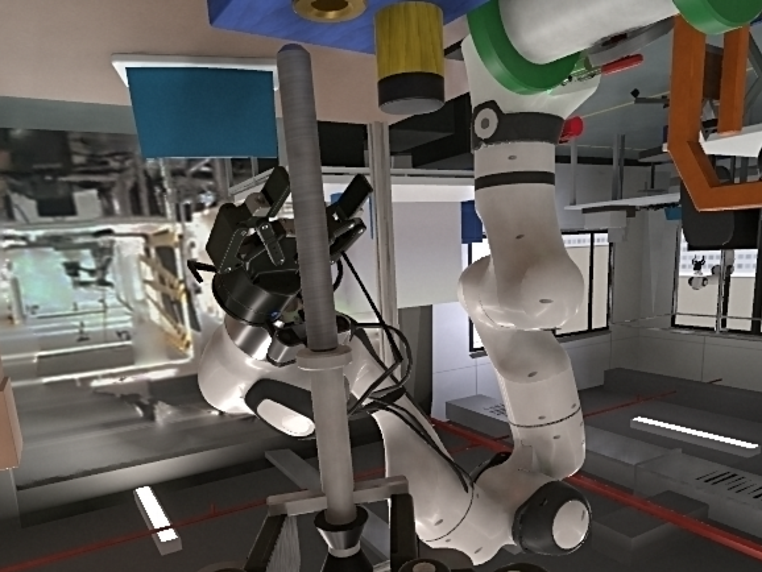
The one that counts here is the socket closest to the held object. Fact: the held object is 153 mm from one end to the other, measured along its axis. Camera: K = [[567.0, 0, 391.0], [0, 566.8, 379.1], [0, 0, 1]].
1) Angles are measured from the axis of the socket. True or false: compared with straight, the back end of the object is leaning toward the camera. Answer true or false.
false

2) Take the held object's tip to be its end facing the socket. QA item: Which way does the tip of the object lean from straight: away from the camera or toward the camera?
The tip leans 2° toward the camera.

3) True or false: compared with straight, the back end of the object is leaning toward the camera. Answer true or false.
false

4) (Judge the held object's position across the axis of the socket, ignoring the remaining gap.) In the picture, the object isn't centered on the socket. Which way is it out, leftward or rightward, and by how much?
Leftward, 9.3 mm

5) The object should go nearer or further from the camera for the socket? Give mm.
Nearer, 2.3 mm.

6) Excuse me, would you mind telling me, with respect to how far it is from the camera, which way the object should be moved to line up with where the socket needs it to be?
Nearer the camera

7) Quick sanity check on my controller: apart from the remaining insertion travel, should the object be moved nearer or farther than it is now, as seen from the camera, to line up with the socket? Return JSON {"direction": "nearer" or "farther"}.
{"direction": "nearer"}
